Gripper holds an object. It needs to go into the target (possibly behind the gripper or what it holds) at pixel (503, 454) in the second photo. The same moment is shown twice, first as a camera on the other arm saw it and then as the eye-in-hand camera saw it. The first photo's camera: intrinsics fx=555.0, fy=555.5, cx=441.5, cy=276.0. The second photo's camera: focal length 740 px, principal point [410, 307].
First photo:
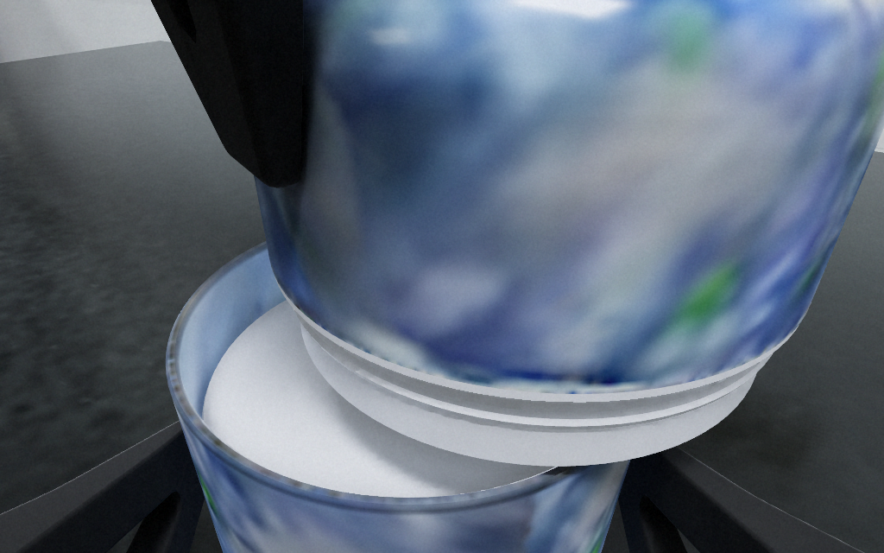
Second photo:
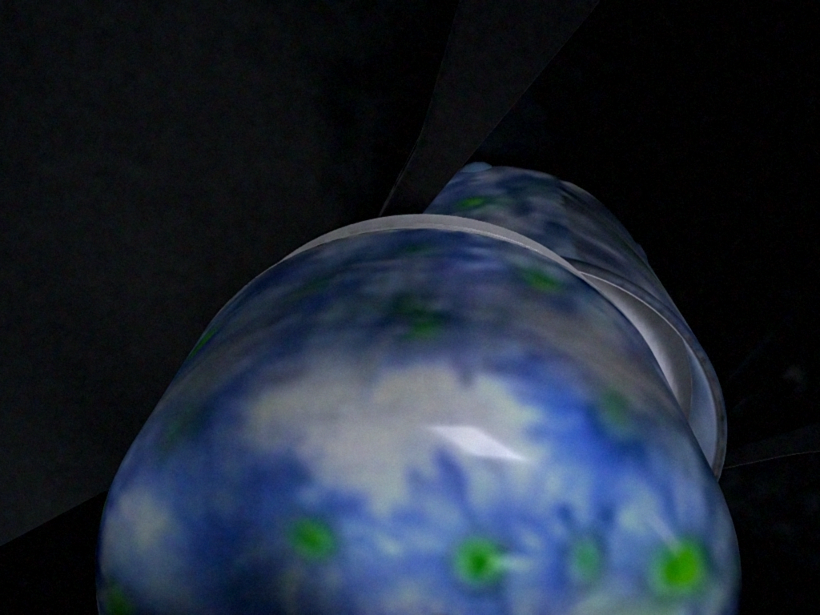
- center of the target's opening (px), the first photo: [416, 306]
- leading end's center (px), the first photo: [520, 294]
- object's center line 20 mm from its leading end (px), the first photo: [528, 197]
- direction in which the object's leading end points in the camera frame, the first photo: [0.00, 0.85, 0.52]
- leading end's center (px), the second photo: [424, 412]
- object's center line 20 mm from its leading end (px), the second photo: [420, 477]
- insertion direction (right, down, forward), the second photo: [0.07, -0.43, 0.90]
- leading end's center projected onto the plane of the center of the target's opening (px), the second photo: [424, 405]
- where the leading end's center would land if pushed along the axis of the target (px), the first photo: [518, 305]
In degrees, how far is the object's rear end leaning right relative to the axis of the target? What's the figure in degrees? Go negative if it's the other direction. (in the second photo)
1
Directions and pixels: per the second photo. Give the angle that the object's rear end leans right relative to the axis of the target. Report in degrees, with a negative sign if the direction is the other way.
1
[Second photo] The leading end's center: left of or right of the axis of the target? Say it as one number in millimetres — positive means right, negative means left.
-15.9
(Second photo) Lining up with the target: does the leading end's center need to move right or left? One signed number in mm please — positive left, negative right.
-15.9
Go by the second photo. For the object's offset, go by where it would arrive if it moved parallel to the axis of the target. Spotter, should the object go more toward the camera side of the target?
No
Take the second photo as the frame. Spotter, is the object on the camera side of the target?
Yes
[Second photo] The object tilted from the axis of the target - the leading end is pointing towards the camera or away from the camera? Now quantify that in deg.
1° towards
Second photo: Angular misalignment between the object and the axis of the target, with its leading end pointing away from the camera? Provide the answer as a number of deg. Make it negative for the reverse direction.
-1
